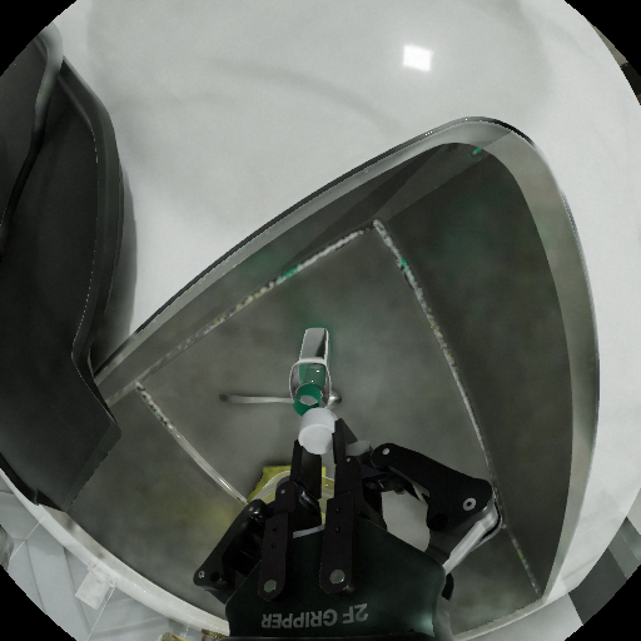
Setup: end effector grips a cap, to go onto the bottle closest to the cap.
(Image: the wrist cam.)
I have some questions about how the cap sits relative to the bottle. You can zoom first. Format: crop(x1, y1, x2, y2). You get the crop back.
crop(230, 350, 360, 480)
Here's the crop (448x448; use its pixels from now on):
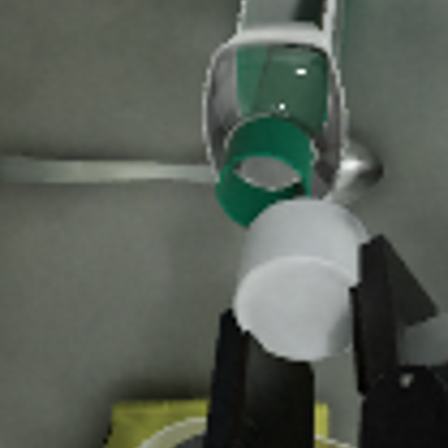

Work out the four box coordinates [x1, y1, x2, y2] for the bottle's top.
[216, 153, 310, 231]

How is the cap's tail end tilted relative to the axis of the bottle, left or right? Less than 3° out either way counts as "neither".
neither

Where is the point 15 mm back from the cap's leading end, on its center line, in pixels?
[302, 301]

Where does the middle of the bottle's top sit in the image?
[263, 193]

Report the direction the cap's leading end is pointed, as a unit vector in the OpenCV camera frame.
[0.05, -0.25, 0.97]

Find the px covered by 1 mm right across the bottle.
4.7

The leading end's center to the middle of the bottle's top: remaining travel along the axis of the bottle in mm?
28.6 mm

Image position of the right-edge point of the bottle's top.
[310, 200]

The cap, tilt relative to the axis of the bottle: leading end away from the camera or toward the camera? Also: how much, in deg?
Away, 1°

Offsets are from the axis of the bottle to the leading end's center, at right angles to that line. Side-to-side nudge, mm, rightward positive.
-10.2 mm

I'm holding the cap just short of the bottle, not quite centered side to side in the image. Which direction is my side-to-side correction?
Leftward.

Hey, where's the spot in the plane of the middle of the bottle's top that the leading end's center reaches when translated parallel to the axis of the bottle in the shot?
[315, 168]

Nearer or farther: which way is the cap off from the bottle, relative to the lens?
Nearer

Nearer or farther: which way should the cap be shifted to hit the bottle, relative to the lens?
Farther

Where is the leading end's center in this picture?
[307, 250]

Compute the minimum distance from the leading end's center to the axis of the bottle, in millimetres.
13.0 mm
